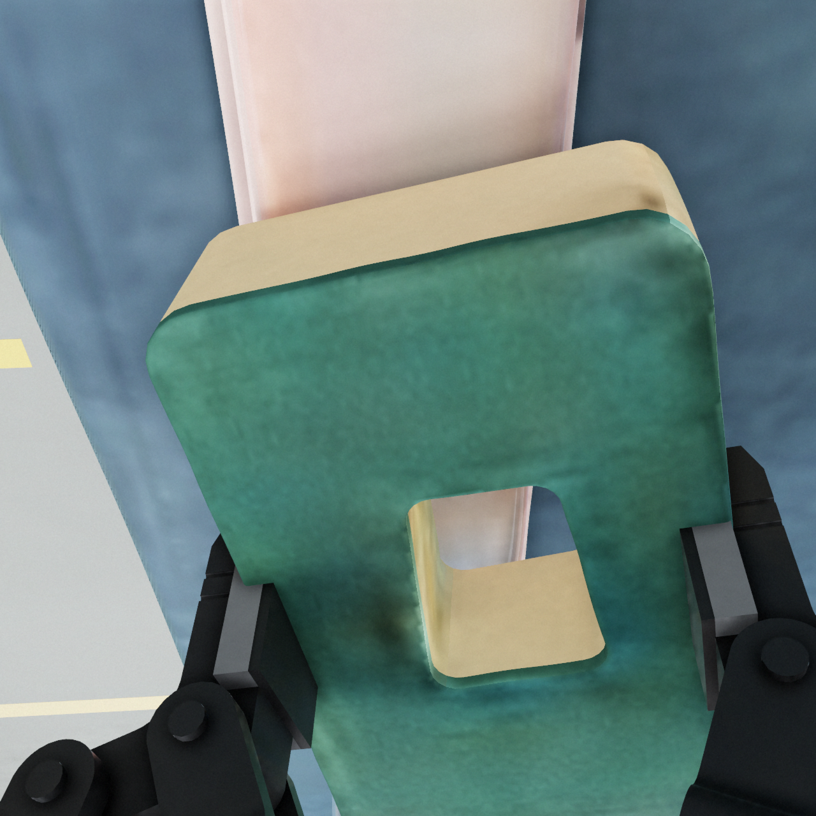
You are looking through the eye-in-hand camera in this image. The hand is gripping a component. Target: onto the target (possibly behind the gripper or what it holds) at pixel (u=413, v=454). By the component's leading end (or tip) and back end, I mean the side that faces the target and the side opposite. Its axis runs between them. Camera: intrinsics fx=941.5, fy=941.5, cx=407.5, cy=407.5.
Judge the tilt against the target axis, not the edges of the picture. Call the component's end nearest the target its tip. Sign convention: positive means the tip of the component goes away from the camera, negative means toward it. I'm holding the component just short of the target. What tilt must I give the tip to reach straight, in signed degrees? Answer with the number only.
-10
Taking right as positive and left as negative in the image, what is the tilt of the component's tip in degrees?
6°
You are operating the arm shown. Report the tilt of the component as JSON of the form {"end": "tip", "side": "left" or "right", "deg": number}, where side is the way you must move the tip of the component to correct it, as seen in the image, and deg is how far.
{"end": "tip", "side": "left", "deg": 6}
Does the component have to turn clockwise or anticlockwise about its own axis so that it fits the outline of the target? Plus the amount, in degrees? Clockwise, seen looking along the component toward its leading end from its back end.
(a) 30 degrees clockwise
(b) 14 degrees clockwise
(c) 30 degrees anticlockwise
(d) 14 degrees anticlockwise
b
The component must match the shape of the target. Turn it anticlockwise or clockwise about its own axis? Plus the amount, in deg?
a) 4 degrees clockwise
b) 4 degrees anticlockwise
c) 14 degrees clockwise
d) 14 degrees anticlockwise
c
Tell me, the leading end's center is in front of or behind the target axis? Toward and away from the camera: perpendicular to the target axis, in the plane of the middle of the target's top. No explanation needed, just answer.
in front
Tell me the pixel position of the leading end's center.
x=486, y=484
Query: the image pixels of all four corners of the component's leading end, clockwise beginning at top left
x=178, y=234, x=662, y=125, x=723, y=676, x=374, y=715
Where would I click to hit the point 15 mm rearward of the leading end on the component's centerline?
x=486, y=543
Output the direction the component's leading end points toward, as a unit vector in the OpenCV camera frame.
[0.07, -0.55, 0.84]
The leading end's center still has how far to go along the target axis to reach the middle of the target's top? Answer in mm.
13 mm
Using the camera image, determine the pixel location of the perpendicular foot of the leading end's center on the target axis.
x=418, y=507
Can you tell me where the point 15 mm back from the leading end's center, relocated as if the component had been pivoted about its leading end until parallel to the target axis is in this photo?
x=498, y=554
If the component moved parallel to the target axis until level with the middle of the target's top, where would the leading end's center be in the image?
x=477, y=432
